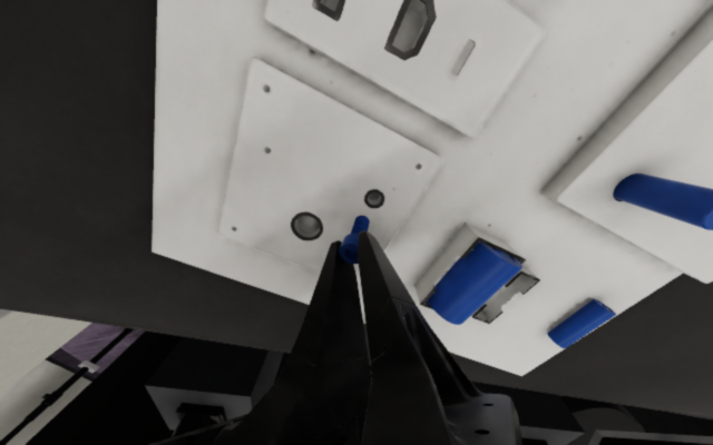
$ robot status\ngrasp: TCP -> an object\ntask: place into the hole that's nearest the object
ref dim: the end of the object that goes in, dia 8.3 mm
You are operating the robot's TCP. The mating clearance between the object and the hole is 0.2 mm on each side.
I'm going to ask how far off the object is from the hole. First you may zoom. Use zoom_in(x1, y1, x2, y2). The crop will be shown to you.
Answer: zoom_in(300, 160, 420, 280)
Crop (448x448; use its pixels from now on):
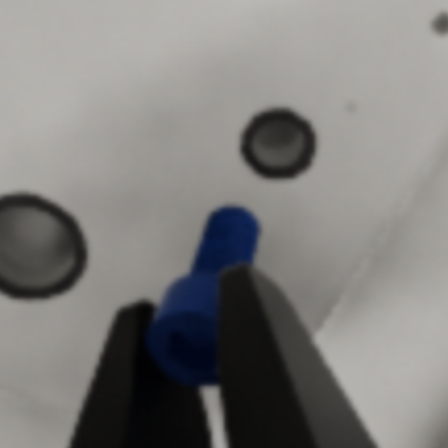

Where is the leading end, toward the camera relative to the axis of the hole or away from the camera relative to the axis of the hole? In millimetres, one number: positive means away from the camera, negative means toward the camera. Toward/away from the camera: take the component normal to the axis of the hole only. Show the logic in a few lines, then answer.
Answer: Leading end at (233, 225), hole at (278, 145)
Gap along the axis ≈ 16.3 mm
Pushed straight in, it lands at (233, 183)
Its miss has a component of 34.2 px away from the camera
Scale that way ≈ 5.42 px/mm
Offset = 34.2 / 5.42 = 6.3 mm
So: 6.3

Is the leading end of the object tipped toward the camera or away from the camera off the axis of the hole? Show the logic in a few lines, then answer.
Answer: Leading end at (233, 225)
20 mm back along its center line: (209, 306)
If it were straight, that would be at (234, 294)
The difference has a component of 12.5 px away from the camera
At about 6.4 px/mm, that's 12.5 / 6.4 = 2.0 mm
Its tail end leans asin(2.0 / 20) = 6° that way, so its leading end points toward the camera
So: toward

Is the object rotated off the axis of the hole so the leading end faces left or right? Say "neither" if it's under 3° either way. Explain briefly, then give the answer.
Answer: Leading end at (233, 225)
20 mm back along its center line: (209, 306)
If it were straight, that would be at (234, 294)
The difference has a component of 26.0 px left
At about 7.52 px/mm, that's 26.0 / 7.52 = 3.5 mm
Its tail end leans asin(3.5 / 20) = 10° that way, so its leading end points right
So: right

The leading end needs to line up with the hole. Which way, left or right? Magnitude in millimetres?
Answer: right, 8.2 mm

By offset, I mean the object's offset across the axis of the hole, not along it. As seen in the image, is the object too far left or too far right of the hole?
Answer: Too far left

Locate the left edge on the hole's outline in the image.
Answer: (252, 147)

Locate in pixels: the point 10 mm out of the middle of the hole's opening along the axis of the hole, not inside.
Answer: (281, 168)

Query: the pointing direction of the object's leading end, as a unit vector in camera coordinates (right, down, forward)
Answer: [0.18, -0.55, 0.82]

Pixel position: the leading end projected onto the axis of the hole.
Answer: (284, 184)
